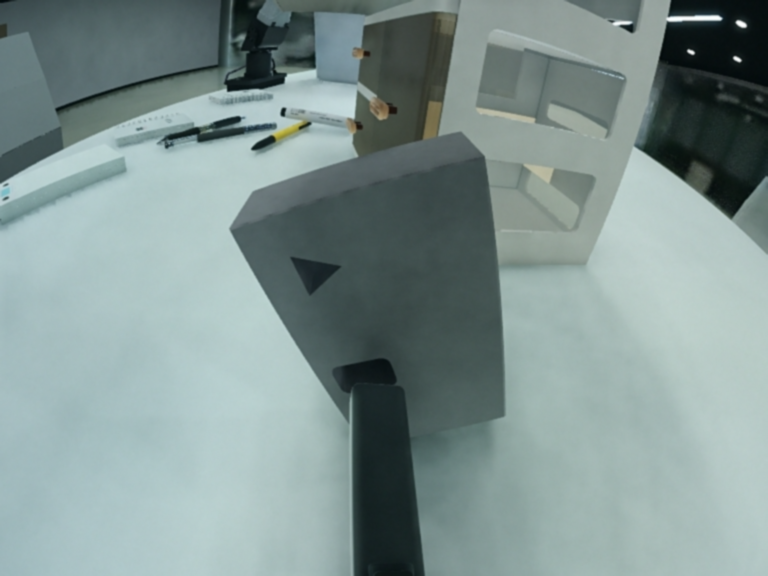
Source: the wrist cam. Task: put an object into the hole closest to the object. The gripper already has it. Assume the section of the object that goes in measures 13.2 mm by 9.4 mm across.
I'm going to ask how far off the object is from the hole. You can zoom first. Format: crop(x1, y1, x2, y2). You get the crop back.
crop(220, 226, 570, 576)
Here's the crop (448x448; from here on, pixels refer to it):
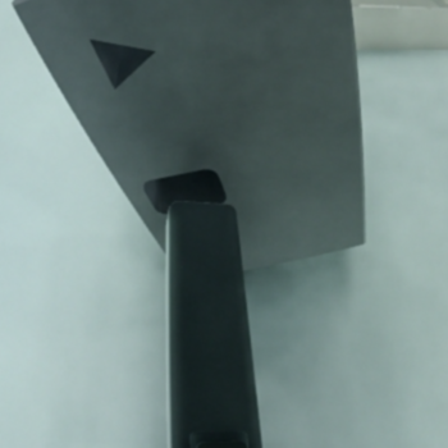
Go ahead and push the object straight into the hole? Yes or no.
No. Turn the object 22.9° anticlockwise, as seen from its rear end. Shift the object 3.0 mm to the left and 2.1 mm further from the camera. Then slide it straight in.
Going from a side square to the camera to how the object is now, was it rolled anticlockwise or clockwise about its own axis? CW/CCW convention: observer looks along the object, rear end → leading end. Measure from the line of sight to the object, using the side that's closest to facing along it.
clockwise
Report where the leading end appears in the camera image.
[200, 212]
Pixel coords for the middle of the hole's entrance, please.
[185, 193]
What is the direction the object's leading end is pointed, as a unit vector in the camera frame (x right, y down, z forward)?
[-0.05, -0.60, 0.80]
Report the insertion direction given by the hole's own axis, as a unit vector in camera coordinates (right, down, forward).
[-0.04, -0.62, 0.79]
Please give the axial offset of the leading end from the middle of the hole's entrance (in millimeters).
6.6
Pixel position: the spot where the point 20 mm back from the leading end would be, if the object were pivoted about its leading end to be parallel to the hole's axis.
[204, 303]
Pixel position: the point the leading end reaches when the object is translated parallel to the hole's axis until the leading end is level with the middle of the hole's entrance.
[199, 186]
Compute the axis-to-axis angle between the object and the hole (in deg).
1.0
